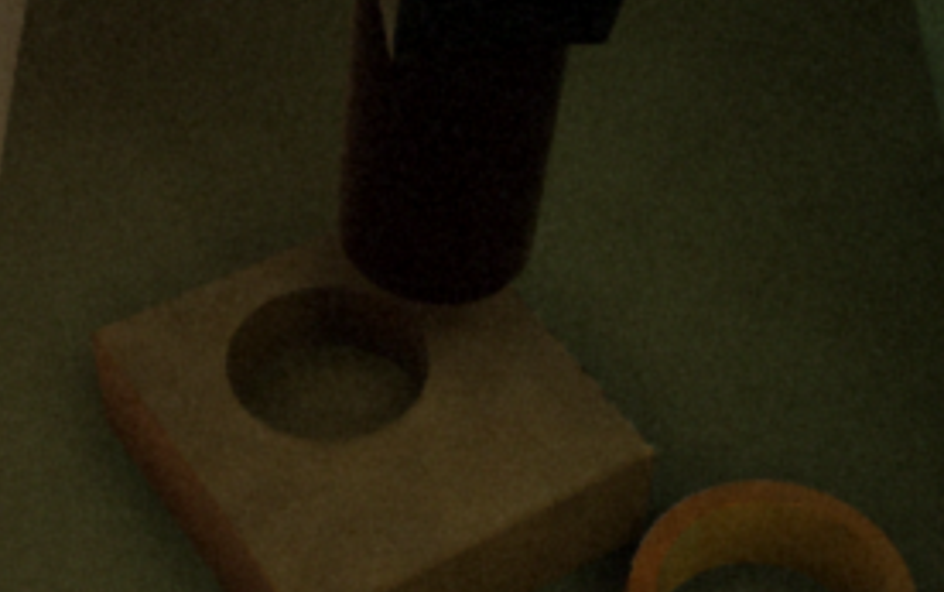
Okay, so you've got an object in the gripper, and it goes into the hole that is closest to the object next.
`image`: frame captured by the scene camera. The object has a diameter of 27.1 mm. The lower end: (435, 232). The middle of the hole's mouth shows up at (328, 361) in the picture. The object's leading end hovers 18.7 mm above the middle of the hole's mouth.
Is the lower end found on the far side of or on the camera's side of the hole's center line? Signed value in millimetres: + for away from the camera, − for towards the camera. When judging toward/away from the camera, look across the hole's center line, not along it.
7.5
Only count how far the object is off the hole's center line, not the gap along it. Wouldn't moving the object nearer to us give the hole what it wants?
Yes
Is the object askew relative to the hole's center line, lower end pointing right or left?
Left
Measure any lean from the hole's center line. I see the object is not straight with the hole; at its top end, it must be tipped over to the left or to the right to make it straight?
It must be tipped to the left.
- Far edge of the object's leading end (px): (433, 161)
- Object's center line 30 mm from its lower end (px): (456, 69)
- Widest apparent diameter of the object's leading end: 199 px
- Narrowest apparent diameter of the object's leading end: 144 px
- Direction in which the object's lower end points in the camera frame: [-0.18, 0.58, 0.80]
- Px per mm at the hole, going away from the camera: 5.4
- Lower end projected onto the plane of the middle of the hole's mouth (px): (433, 321)
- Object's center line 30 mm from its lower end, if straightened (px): (439, 67)
